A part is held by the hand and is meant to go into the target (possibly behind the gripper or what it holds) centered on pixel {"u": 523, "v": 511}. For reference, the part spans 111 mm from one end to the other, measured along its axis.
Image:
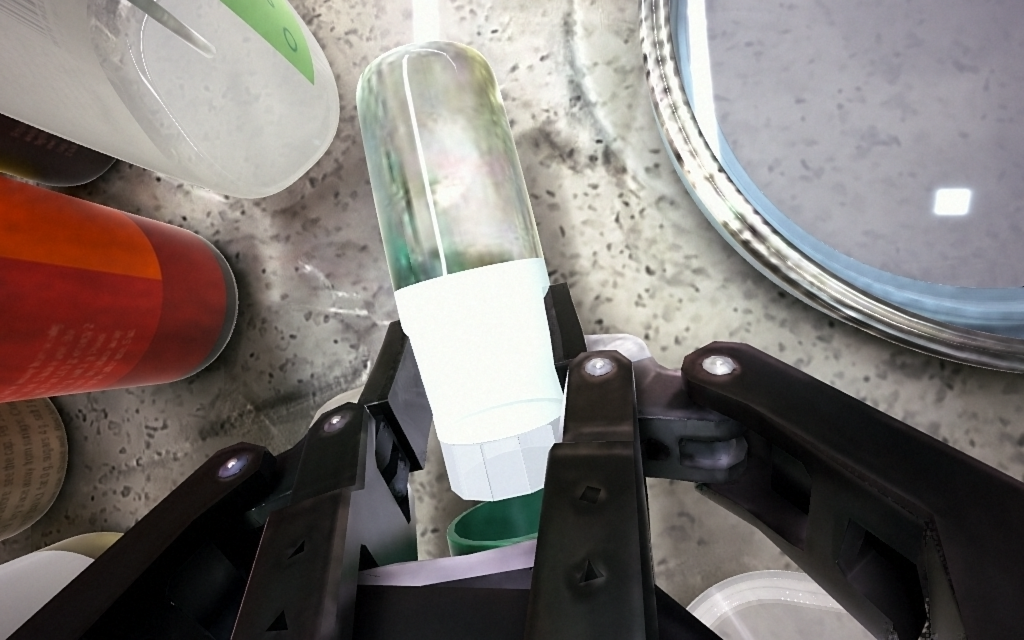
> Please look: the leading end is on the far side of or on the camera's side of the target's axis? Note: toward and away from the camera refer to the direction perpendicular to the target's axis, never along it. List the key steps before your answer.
Leading end at [515, 469], target at [523, 511]
Gap along the axis ≈ 10.4 mm
Pushed straight in, it lands at [523, 506]
Its miss has a component of 3.8 px away from the camera
Scale that way ≈ 1.1 px/mm
Offset = 3.8 / 1.1 = 3.5 mm
Answer: Far side

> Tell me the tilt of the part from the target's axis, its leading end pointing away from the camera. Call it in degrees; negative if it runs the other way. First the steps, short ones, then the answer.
If it were straight, the part would be seen about 78° from end-on
It's seen about 70° from end-on
Its rear end leans 78 - 70 = 8° towards the camera, so its leading end points away from the camera
Answer: +8
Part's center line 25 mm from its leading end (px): [494, 383]
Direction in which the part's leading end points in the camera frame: [0.23, 0.97, 0.04]
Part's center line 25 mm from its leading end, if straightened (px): [494, 381]
